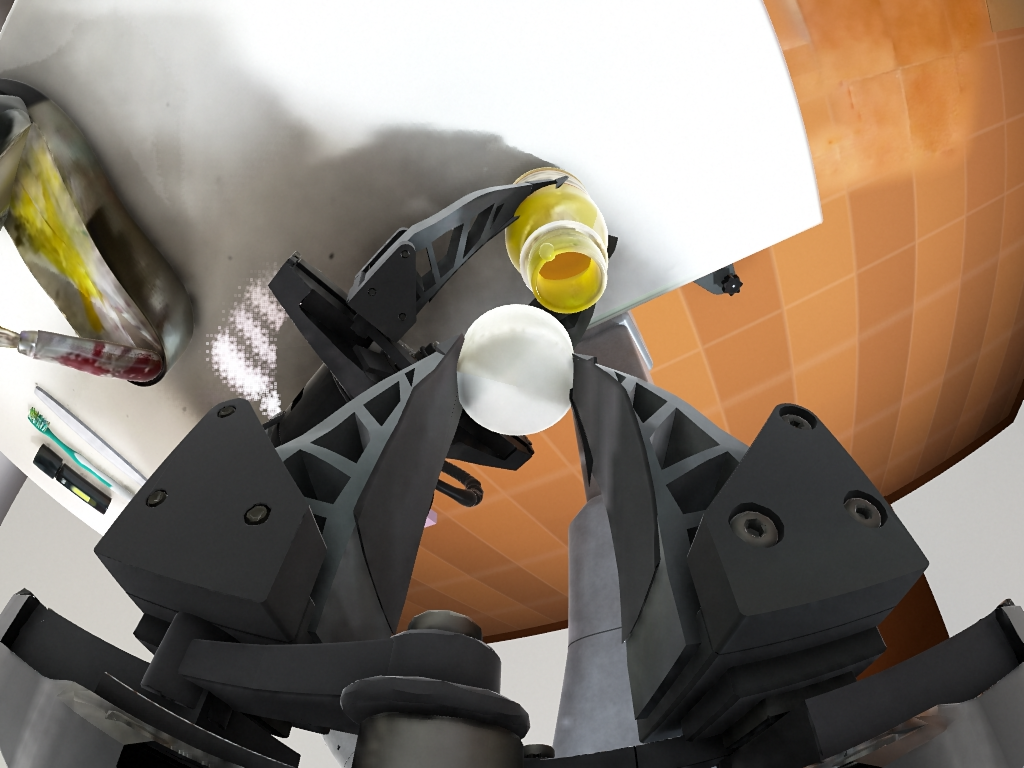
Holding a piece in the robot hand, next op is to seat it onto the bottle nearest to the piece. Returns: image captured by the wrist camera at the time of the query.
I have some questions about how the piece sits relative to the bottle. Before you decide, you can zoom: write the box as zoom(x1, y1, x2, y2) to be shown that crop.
zoom(290, 190, 640, 540)
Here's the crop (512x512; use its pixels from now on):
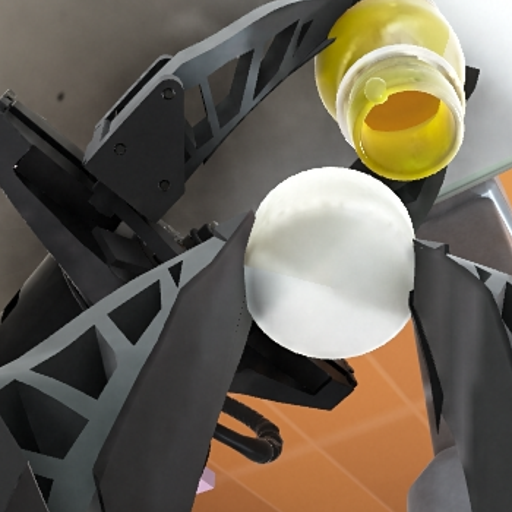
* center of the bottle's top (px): (406, 132)
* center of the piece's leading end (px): (332, 244)
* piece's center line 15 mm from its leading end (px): (331, 282)
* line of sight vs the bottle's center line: 29°
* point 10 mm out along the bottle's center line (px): (413, 154)
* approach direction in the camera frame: [-0.03, -0.66, 0.75]
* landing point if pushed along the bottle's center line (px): (326, 158)
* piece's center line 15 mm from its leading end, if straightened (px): (335, 298)

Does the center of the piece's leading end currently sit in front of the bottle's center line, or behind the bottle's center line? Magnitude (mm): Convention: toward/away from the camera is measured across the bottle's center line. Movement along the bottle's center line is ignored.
behind, 3.3 mm

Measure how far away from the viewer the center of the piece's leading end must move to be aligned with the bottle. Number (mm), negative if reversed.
-3.3

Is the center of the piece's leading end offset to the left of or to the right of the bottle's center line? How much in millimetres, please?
left, 19.1 mm

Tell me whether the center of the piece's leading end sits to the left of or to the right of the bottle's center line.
left

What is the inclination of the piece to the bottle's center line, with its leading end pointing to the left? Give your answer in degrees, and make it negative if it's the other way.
-1

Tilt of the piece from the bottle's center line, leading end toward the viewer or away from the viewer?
away

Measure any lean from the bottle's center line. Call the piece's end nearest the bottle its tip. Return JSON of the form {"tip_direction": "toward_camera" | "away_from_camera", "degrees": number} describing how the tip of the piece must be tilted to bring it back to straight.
{"tip_direction": "toward_camera", "degrees": 13}
